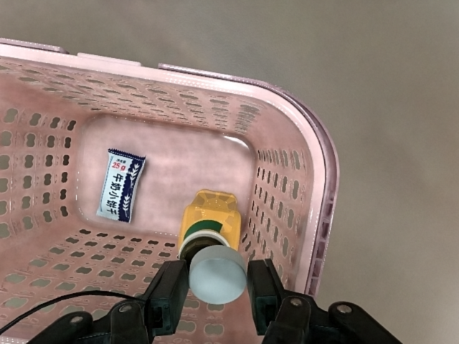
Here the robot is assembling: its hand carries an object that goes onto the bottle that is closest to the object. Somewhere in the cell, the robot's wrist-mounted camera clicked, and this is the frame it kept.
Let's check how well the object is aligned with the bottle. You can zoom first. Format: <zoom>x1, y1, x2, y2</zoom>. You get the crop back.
<zoom>130, 204, 270, 344</zoom>
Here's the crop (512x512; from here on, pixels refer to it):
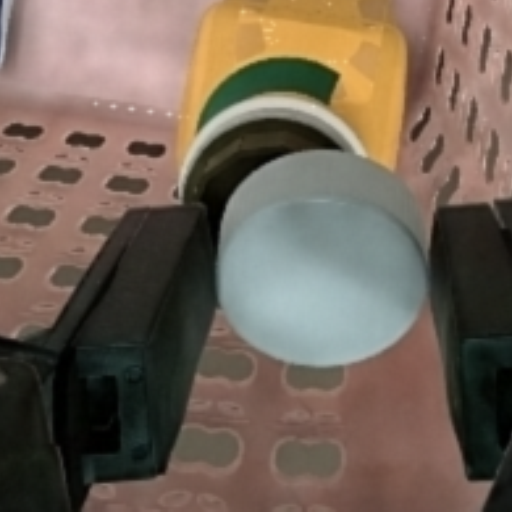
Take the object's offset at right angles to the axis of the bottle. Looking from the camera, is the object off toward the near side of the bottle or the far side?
Near side
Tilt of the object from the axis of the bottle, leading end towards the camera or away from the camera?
towards
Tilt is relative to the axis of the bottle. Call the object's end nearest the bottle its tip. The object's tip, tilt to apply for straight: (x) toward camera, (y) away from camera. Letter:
y
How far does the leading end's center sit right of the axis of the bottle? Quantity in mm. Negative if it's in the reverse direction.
10.6
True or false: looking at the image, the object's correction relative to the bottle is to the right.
False
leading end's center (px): (323, 235)
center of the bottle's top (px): (269, 226)
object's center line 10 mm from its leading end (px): (322, 275)
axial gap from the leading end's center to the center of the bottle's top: 5.8 mm
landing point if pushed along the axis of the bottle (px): (325, 220)
